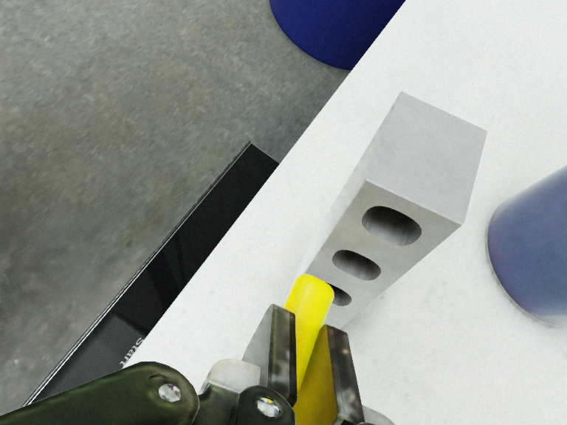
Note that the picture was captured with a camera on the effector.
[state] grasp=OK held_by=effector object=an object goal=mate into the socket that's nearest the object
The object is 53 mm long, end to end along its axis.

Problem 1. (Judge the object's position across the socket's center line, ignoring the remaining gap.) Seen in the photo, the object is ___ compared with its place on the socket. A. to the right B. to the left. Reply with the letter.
B

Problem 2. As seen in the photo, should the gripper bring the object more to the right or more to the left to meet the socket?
It should bring it more to the right.

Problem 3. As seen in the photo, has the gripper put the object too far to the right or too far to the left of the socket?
It has put it too far to the left.

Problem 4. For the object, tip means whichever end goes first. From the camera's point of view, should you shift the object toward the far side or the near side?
The near side

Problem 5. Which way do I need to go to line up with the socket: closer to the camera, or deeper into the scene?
Closer to the camera.

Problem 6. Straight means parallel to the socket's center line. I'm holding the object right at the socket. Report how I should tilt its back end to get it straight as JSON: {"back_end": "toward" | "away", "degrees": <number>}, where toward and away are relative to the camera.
{"back_end": "toward", "degrees": 9.9}

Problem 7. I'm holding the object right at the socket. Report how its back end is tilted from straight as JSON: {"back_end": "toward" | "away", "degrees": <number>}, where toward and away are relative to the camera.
{"back_end": "away", "degrees": 9.9}

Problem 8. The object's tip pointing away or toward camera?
toward
